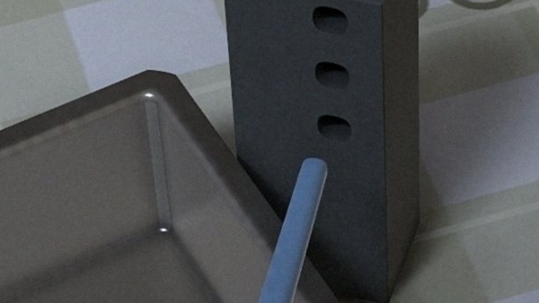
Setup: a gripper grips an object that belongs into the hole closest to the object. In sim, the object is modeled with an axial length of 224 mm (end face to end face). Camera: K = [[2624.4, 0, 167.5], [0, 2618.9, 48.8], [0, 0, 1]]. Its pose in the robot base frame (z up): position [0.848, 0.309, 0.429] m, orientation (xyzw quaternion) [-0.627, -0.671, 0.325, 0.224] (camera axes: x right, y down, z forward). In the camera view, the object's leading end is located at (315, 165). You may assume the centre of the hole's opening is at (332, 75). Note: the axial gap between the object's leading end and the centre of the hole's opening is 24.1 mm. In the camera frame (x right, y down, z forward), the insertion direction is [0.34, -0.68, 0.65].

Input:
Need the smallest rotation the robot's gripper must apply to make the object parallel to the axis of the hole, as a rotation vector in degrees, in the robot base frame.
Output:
[2, 8, -8]
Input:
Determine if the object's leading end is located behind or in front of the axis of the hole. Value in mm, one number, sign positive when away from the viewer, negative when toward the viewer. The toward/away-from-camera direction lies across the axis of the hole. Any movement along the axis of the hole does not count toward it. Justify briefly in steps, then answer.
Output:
Leading end at (315, 165), hole at (332, 75)
Gap along the axis ≈ 24.1 mm
Pushed straight in, it lands at (352, 78)
Its miss has a component of 5.2 px toward the viewer
Scale that way ≈ 3.4 px/mm
Offset = 5.2 / 3.4 = 1.5 mm
=> -1.5
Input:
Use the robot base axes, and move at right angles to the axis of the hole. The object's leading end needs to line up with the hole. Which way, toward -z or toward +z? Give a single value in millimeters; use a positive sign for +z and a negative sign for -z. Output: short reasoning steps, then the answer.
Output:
Move to the right ≈ -3.9 mm, along [0.22, 0.92, -0.34]
Move away from the viewer ≈ 1.5 mm, along [-0.08, -0.33, -0.94]
z: -3.9 × -0.34 + 1.5 × -0.94 = -0.1 mm
=> -0.1
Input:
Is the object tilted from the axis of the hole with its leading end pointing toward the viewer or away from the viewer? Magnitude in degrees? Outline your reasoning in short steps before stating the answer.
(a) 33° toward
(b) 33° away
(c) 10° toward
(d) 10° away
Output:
If it were straight, the object would be seen about 50° from end-on
It's seen about 40° from end-on
Its back end leans 50 - 40 = 10° toward the viewer, so its leading end points away from the viewer
=> d
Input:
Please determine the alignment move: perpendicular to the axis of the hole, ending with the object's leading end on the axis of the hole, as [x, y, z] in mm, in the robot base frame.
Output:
[-1.0, -4.1, -0.1]
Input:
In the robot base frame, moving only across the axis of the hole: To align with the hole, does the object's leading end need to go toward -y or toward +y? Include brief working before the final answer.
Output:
Move to the right ≈ -3.9 mm, along [0.22, 0.92, -0.34]
Move away from the viewer ≈ 1.5 mm, along [-0.08, -0.33, -0.94]
y: -3.9 × 0.92 + 1.5 × -0.33 = -4.1 mm
=> -y
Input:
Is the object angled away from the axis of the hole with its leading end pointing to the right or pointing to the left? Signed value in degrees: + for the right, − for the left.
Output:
-4
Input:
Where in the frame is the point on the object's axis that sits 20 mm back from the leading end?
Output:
(296, 231)
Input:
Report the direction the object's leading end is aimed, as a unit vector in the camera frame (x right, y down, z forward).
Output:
[0.22, -0.58, 0.79]
